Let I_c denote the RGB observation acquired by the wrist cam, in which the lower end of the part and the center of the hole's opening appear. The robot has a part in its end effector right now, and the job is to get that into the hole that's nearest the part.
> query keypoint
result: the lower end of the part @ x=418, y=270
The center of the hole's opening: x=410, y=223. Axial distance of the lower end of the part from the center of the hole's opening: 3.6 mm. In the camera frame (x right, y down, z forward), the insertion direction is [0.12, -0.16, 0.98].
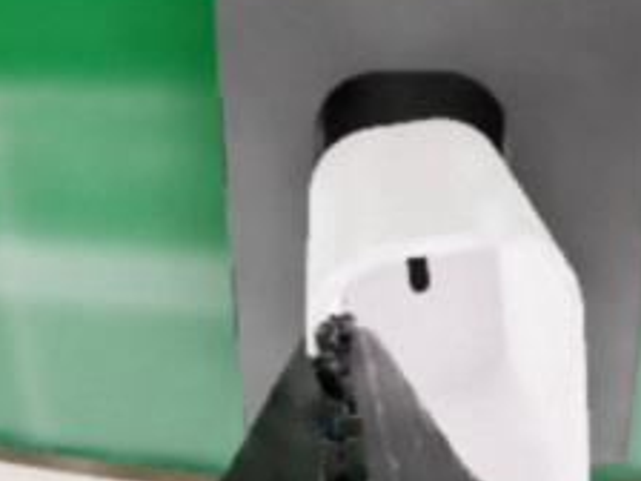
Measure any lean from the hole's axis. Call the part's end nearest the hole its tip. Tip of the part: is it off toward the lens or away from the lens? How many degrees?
Away from the lens, 2°

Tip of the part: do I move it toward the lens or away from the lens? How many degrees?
Toward the lens, 2°

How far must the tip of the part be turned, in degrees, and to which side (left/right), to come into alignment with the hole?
8 degrees, right

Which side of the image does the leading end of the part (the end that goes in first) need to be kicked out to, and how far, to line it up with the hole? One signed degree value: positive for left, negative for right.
-8°

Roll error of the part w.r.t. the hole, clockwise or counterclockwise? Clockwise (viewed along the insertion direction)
Counterclockwise

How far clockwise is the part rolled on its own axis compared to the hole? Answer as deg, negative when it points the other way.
-7

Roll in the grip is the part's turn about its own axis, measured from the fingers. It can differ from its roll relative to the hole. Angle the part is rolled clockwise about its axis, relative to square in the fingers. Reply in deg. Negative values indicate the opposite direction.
-7

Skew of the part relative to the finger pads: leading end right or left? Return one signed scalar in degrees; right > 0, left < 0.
0

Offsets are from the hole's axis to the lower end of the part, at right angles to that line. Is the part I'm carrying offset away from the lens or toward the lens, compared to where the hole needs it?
It's offset away from the lens.

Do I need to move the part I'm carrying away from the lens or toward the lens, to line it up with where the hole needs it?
I need to move it toward the lens.

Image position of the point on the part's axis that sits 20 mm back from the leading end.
x=434, y=336

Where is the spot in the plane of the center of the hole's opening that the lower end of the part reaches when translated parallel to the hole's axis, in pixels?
x=418, y=260
